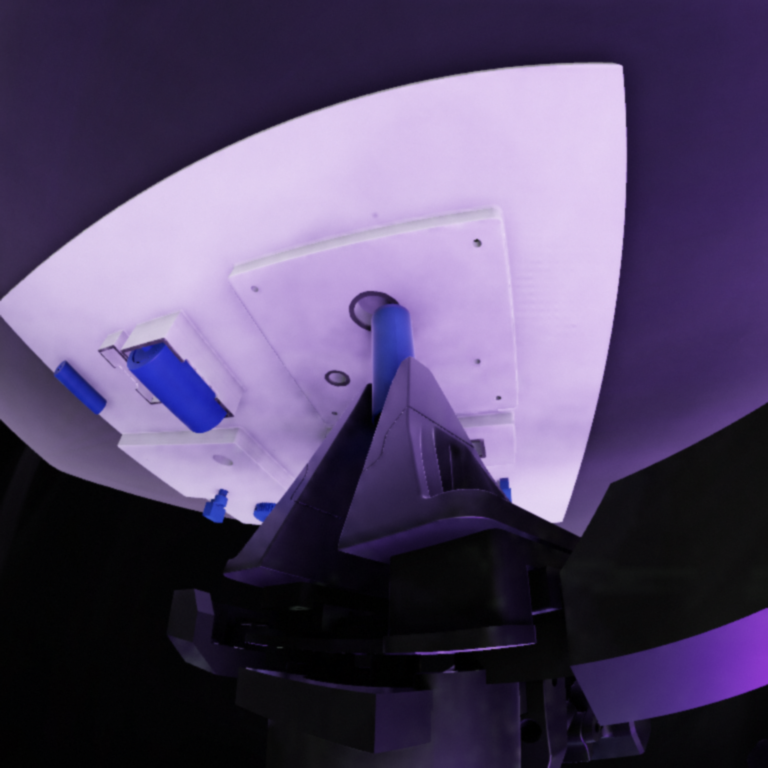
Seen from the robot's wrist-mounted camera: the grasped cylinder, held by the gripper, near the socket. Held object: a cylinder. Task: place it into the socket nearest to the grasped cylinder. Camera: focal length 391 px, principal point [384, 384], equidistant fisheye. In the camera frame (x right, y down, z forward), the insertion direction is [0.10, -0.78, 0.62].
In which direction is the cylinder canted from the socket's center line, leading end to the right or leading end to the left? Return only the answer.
Left
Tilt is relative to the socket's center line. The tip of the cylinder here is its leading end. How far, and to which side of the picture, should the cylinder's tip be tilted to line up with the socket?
7.4° to the right
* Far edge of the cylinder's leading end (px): [388, 332]
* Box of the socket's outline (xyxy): [354, 295, 396, 327]
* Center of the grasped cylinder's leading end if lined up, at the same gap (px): [374, 317]
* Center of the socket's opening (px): [375, 312]
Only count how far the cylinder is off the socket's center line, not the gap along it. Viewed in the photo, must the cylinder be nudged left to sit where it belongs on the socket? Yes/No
Yes
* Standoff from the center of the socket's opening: 3.3 mm
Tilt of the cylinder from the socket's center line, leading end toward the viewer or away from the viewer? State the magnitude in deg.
1.3° away
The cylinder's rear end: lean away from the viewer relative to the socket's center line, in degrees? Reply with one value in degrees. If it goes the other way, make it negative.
-1.3
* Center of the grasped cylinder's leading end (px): [391, 318]
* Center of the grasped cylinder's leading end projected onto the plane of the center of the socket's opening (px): [392, 312]
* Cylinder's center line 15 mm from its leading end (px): [393, 344]
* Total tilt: 7.6°
